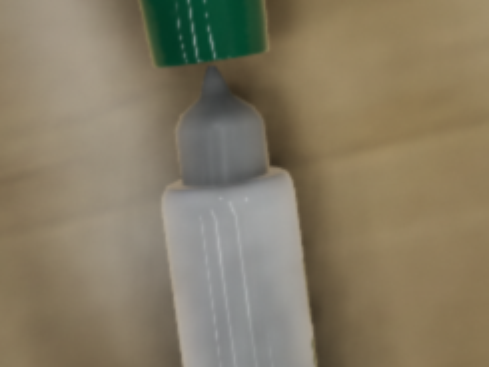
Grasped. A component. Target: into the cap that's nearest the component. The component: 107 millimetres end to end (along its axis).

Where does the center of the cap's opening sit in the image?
(211, 59)
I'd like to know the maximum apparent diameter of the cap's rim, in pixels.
106 px
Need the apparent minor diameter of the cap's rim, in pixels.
3 px
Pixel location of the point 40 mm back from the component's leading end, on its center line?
(250, 360)
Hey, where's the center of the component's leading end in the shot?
(211, 66)
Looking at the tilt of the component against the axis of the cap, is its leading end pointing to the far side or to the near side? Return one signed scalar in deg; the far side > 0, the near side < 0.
1
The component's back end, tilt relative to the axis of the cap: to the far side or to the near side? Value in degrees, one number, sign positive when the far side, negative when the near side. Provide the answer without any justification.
-1
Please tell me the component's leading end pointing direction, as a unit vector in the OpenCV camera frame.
[-0.12, -0.99, -0.04]
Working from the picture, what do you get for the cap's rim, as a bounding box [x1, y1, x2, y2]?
[159, 52, 263, 67]
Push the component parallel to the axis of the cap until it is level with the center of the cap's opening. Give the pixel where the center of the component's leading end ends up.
(210, 59)
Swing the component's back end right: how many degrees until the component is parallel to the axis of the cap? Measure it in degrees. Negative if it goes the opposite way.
1
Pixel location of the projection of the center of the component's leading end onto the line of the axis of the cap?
(212, 66)
